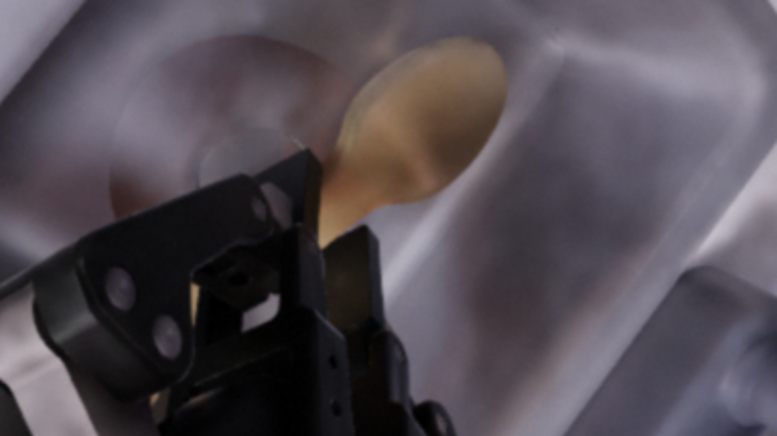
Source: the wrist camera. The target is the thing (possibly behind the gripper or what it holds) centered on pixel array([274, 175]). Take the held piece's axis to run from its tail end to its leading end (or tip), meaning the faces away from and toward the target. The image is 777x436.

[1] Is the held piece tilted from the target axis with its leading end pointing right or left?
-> Right
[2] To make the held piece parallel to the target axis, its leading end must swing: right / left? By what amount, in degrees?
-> 2 deg left
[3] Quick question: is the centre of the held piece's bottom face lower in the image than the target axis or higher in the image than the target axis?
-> Lower
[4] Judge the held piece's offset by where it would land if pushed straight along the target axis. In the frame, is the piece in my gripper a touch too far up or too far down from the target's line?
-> down
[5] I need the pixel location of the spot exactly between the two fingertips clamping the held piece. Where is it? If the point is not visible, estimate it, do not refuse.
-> (315, 209)
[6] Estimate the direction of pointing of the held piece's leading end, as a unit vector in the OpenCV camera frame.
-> [-0.31, -0.19, 0.93]
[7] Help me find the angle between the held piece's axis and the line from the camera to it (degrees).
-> 29
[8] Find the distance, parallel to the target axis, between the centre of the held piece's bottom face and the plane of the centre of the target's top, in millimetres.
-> 20.4 mm
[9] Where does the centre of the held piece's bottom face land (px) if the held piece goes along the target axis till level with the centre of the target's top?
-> (272, 188)
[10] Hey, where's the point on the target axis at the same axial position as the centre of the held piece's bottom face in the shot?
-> (293, 198)
